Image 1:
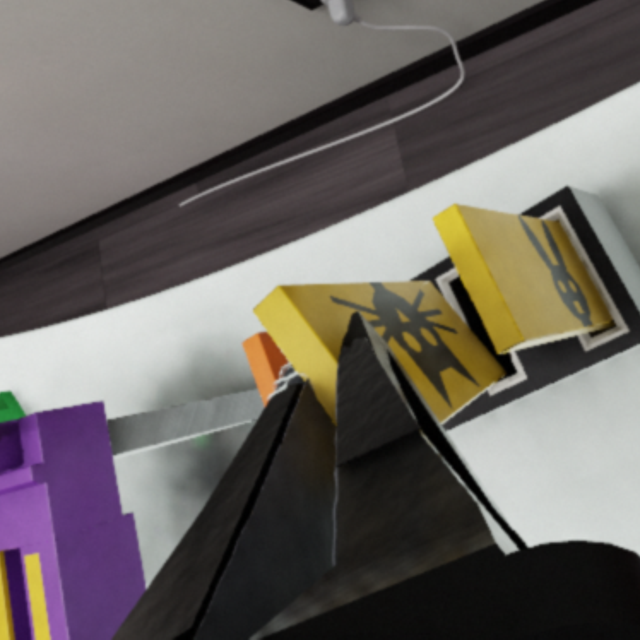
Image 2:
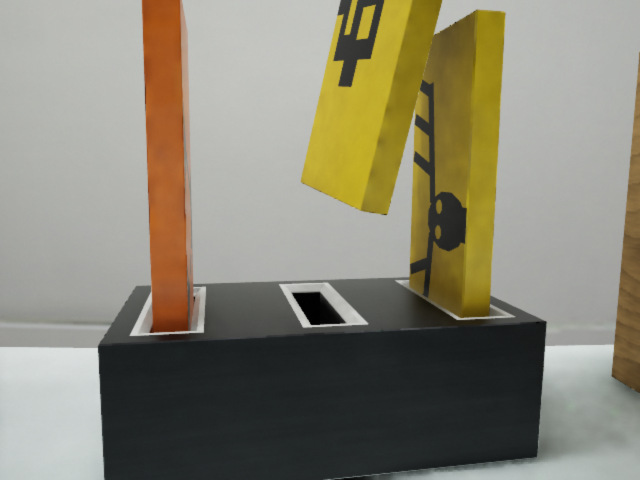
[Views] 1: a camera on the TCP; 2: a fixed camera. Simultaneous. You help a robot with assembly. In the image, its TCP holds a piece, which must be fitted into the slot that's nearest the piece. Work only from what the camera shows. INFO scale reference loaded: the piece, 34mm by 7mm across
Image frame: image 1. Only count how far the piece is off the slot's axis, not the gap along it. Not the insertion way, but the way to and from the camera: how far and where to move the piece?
5 mm farther from the camera
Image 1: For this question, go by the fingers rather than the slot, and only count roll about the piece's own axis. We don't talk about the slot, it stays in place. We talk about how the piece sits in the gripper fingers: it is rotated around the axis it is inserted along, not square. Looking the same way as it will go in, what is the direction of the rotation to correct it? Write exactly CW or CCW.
CW
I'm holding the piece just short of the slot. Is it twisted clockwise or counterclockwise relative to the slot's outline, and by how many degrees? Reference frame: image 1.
Counterclockwise, 13 degrees.
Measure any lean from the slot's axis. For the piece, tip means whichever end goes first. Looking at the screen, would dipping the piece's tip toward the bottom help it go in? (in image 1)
Yes
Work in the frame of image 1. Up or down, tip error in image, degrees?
Up 2°
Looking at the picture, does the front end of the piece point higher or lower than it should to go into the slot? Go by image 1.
higher
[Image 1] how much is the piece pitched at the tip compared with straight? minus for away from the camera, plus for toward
-13°
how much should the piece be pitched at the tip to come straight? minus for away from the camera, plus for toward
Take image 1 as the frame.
+13°
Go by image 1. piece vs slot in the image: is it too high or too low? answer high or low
low
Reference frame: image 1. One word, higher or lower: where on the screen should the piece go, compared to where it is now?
higher
